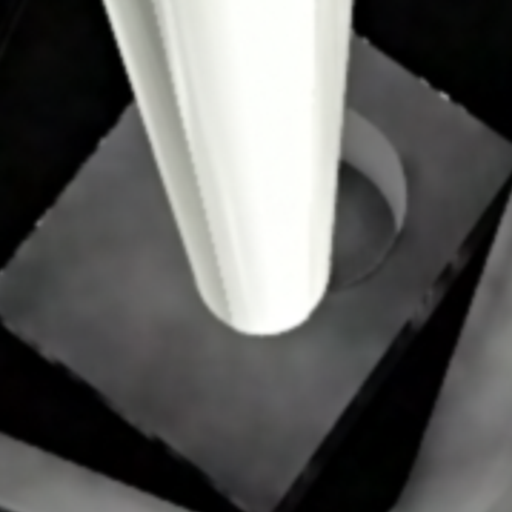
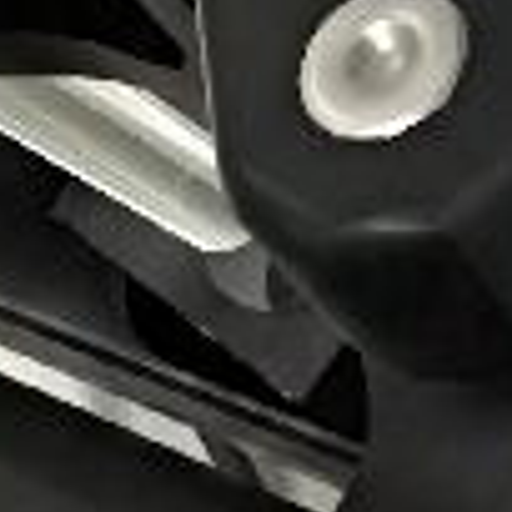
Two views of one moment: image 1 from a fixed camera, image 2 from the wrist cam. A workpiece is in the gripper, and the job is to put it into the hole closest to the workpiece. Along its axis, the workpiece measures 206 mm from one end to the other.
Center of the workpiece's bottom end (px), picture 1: [262, 265]
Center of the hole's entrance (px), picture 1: [313, 194]
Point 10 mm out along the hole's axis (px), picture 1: [312, 167]
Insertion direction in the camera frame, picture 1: [0.01, 0.33, 0.94]
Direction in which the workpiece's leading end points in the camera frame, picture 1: [-0.01, 0.34, 0.94]
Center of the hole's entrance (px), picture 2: [271, 239]
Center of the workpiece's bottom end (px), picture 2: [220, 201]
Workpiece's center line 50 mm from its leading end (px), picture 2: [40, 86]
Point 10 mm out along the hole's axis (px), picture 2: [239, 217]
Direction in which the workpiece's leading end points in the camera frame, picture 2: [0.41, 0.35, 0.84]
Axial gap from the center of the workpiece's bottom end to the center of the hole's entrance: 0 mm
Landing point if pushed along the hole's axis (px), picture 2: [221, 202]
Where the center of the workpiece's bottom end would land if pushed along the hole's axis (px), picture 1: [262, 265]
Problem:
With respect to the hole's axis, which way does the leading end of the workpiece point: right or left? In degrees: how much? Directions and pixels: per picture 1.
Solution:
Left, 1 degree
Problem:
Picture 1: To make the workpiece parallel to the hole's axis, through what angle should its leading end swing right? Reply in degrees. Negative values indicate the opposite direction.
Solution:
1
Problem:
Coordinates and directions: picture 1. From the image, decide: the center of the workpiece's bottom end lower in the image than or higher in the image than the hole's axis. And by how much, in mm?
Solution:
Lower, 5 mm
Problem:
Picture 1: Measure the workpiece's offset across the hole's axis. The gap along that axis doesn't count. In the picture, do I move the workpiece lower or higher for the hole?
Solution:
Move it higher in the picture.
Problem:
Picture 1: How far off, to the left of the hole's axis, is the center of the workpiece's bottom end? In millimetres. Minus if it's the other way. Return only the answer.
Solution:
4
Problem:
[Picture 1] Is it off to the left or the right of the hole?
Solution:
left
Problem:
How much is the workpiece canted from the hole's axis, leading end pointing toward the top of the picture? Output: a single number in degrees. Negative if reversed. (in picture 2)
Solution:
1
